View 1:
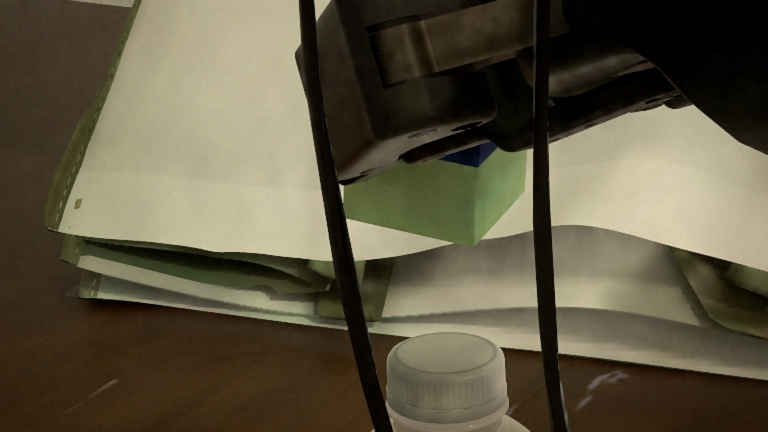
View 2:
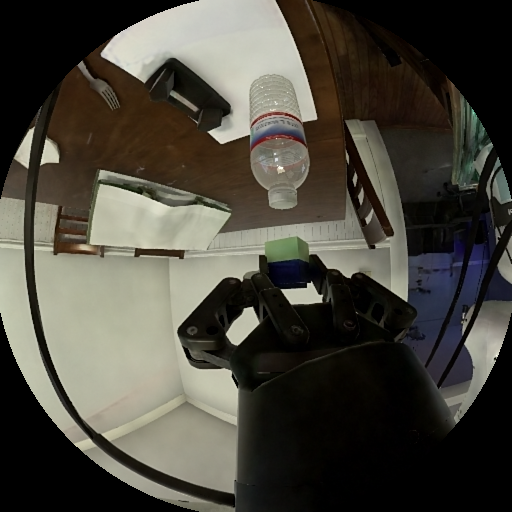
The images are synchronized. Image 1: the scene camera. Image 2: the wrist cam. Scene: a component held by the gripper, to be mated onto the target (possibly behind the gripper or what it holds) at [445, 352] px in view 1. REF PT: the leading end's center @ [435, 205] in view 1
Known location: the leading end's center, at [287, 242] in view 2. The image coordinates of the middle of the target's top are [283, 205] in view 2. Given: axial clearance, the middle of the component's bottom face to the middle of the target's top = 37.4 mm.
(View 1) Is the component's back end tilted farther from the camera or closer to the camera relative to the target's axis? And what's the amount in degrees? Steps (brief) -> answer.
If it were straight, the component would be seen about 70° from end-on
It's seen about 64° from end-on
Its back end leans 70 - 64 = 6° closer to the camera, so its leading end points farther from the camera
So: closer, 6 degrees
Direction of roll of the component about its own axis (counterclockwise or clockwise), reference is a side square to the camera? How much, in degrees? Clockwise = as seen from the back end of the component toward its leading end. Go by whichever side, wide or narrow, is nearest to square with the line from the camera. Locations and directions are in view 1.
clockwise, 22 degrees
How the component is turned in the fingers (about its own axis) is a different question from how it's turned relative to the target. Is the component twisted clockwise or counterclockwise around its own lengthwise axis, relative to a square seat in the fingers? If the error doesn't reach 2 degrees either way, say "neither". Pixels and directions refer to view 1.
counterclockwise
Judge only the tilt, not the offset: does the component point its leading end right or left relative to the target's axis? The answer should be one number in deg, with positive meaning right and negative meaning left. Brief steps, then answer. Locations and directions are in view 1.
Leading end at [435, 205]
10 mm back along its center line: [436, 165]
If it were straight, that would be at [433, 163]
The difference has a component of 2.9 px right
At about 4.43 px/mm, that's 2.9 / 4.43 = 0.7 mm
Its back end leans asin(0.7 / 10) = 4° that way, so its leading end points left
So: -4
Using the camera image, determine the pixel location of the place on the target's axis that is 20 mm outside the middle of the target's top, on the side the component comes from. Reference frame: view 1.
[443, 273]
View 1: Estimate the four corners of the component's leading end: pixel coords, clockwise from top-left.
[342, 218], [399, 165], [525, 192], [473, 248]
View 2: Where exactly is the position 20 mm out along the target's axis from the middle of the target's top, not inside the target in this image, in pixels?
[284, 224]
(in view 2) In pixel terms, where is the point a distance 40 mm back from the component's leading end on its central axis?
[289, 285]
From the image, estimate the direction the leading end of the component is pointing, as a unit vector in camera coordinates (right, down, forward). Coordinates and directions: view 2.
[-0.03, -0.98, 0.19]
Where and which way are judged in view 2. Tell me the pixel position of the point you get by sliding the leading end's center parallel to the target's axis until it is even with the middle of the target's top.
[285, 205]
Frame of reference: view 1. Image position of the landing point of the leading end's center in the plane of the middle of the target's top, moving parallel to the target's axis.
[439, 355]
